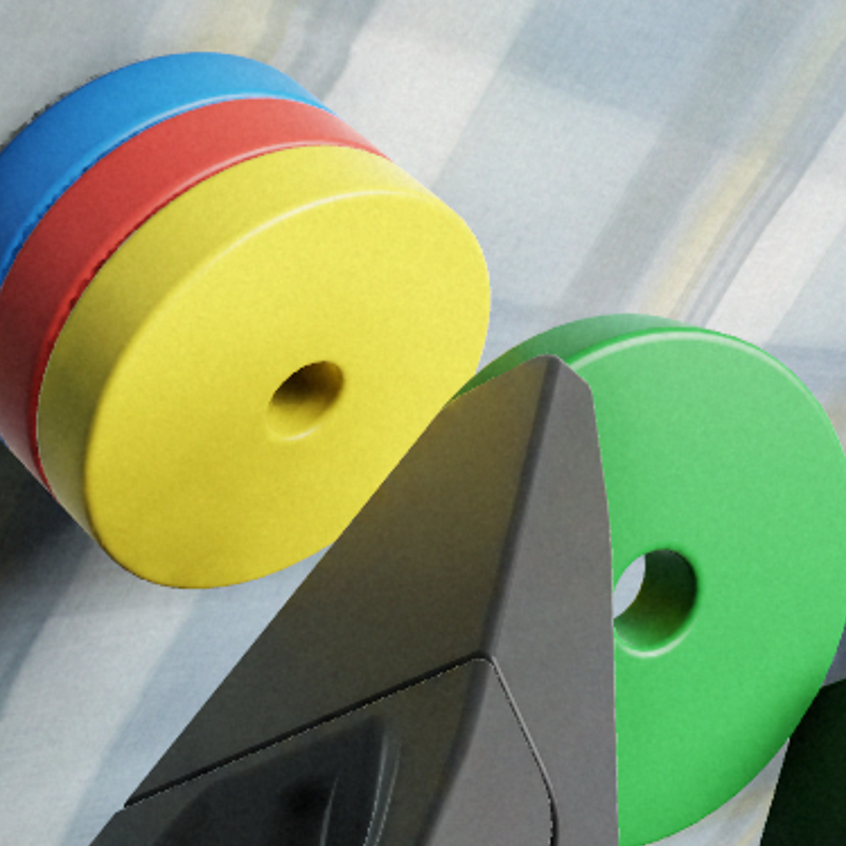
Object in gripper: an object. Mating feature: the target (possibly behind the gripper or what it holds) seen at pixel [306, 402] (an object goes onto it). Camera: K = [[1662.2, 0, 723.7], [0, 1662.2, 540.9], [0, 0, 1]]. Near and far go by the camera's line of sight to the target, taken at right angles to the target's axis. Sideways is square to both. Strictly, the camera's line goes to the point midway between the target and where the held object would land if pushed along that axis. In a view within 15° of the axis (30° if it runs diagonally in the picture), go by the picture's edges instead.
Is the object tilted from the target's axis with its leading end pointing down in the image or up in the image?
Down

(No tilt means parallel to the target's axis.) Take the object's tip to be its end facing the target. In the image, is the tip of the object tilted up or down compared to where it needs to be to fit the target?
down

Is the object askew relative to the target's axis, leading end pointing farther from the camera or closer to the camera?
Farther

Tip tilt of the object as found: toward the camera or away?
As found, the tip is tilted 28.0° away from the camera.

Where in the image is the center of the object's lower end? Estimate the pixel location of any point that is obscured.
[601, 573]

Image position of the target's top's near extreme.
[177, 290]

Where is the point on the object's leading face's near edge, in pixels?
[418, 431]

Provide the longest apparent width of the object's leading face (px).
528

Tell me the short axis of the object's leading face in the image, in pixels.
415

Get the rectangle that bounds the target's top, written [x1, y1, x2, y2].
[86, 189, 493, 593]

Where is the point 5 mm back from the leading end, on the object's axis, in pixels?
[636, 591]

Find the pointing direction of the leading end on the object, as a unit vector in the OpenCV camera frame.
[-0.61, -0.26, 0.75]

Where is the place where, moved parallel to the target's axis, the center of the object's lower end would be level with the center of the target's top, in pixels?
[355, 350]

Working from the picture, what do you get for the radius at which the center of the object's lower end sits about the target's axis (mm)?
6.3
